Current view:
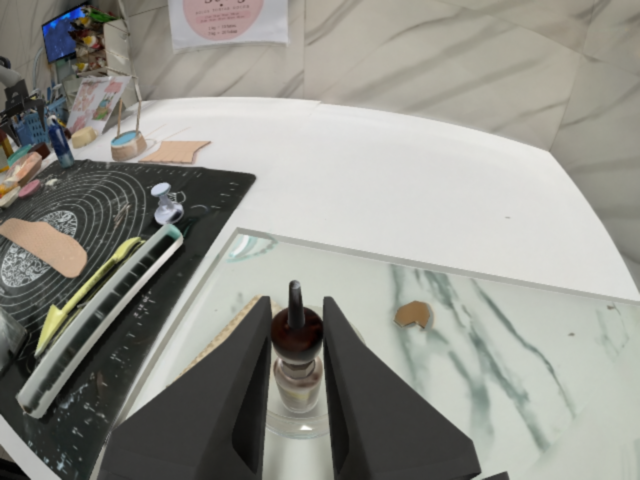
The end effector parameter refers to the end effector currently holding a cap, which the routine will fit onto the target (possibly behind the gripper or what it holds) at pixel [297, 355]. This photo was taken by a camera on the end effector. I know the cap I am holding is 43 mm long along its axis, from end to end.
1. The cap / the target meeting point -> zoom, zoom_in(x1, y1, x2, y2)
zoom_in(230, 260, 390, 420)
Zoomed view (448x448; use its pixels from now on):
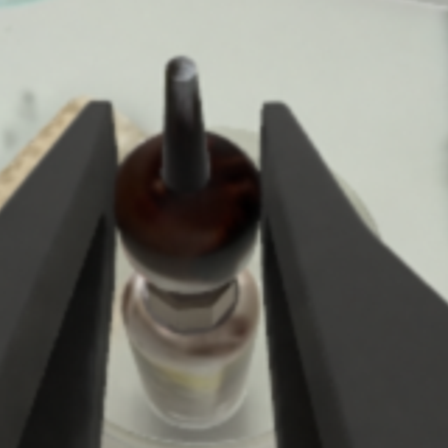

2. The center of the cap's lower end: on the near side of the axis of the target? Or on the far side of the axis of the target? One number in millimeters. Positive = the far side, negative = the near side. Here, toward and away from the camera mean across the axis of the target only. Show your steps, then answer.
Leading end at [189, 233], target at [189, 268]
Gap along the axis ≈ 17.1 mm
Pushed straight on, it lands at [192, 276]
Its miss has a component of 8.4 px to the near side
Scale that way ≈ 5.41 px/mm
Offset = 8.4 / 5.41 = 1.6 mm
Answer: -1.6

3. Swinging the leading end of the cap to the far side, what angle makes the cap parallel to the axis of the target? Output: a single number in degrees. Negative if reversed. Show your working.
Leading end at [189, 233]
30 mm back along its center line: [183, 128]
If it were straight, that would be at [183, 125]
The difference has a component of 3.6 px to the near side
At about 7.06 px/mm, that's 3.6 / 7.06 = 0.5 mm
Its top leans asin(0.5 / 30) = 1° that way, so its leading end points to the far side
Answer: -1
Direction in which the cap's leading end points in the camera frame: [-0.04, 0.70, 0.71]
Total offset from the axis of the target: 1.6 mm
